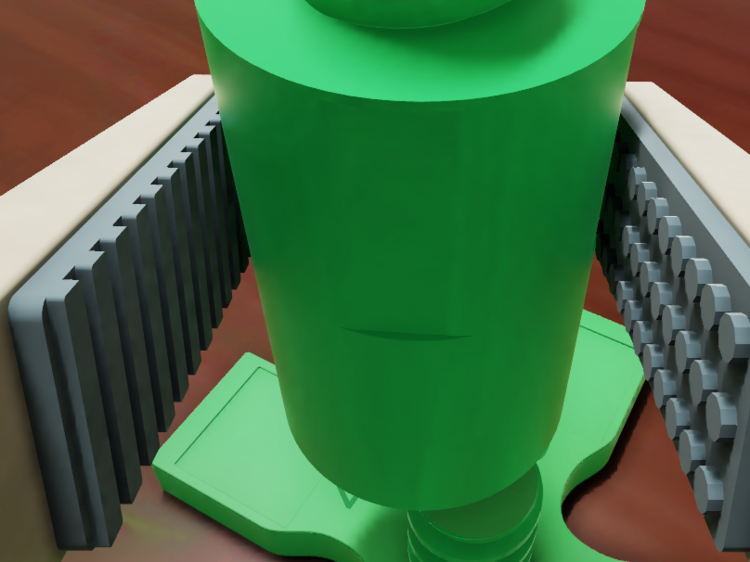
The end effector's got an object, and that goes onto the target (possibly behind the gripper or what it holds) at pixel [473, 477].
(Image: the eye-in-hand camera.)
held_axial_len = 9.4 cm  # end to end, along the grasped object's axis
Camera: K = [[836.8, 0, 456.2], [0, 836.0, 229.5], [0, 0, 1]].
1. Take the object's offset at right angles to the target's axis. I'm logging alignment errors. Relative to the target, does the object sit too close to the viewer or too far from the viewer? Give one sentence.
It sits too far from the viewer.

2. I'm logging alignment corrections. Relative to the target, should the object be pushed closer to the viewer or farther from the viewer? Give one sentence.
It should be pushed closer to the viewer.

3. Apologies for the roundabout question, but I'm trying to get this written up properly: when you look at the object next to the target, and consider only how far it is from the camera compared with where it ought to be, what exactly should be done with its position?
Move it closer to the camera

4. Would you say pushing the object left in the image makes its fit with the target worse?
Yes

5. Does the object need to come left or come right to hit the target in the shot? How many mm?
Right, 8.5 mm
